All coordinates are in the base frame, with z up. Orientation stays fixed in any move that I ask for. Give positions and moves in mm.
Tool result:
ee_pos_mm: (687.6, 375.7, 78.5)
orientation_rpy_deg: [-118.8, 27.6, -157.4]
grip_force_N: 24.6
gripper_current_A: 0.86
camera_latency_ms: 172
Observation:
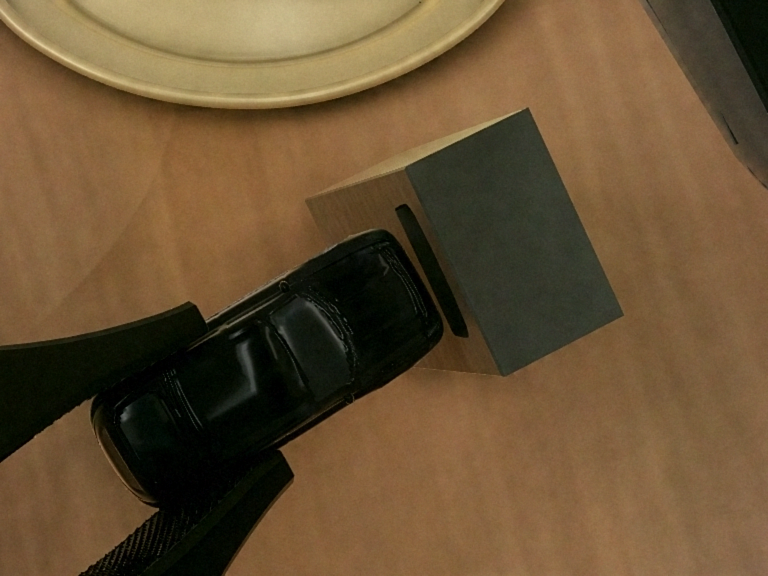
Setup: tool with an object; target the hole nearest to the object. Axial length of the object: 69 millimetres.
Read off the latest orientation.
[-118.8, 27.6, -157.4]
